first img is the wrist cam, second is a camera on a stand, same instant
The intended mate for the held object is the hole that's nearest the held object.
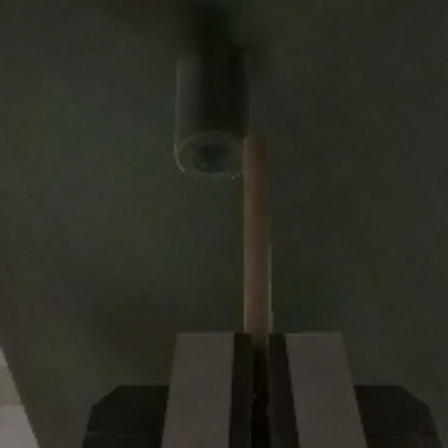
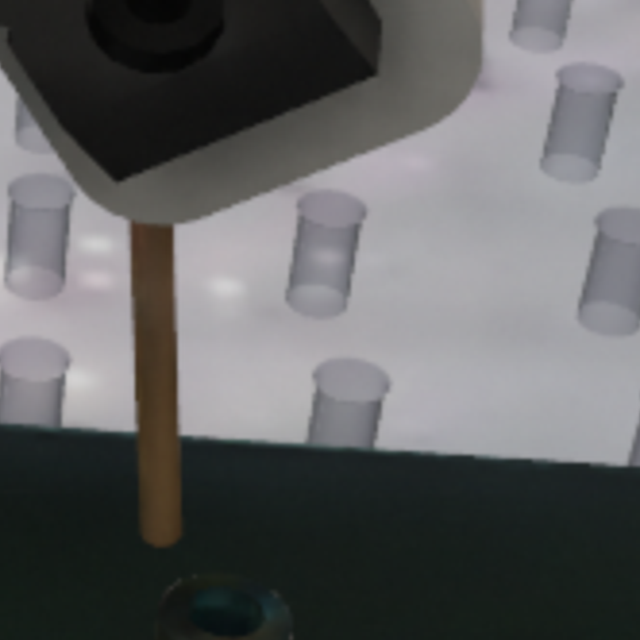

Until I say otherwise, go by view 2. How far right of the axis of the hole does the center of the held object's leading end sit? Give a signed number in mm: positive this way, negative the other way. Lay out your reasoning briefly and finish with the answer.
Leading end at [161, 535], hole at [225, 612]
Gap along the axis ≈ 1.5 mm
Pushed straight in, it lands at [159, 554]
Its miss has a component of 74.1 px left
Scale that way ≈ 16.82 px/mm
Offset = 74.1 / 16.82 = 4.4 mm
So: -4.4
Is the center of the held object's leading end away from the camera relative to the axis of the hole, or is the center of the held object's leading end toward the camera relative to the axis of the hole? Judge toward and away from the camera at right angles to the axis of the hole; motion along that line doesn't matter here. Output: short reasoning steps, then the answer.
View 2: leading end at [161, 535], hole at [225, 612]
View 1: leading end at [255, 140], hole at [213, 158]
Let g be the gap along the axis, d the offset away from view 2's camera, and s the offset to the right in view 2
s ≈ -4.4 mm
In view 2 it looks 4.0 mm out along the axis: 0.75 g + 0.66 d + 0.01 s = 4.0
In view 1 it looks 4.3 mm across the axis (right is positive): 1.0 d + 0.02 s = 4.3
Solving: g = 1.5 mm, d = 4.4 mm
So: Away
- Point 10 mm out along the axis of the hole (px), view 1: [213, 232]
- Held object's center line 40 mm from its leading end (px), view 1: [260, 446]
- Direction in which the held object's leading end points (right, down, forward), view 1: [0.00, -0.66, 0.75]
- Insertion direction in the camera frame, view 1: [-0.01, -0.75, 0.66]
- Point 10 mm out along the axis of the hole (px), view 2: [245, 483]
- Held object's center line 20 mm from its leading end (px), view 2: [153, 265]
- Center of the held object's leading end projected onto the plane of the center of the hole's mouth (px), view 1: [255, 129]
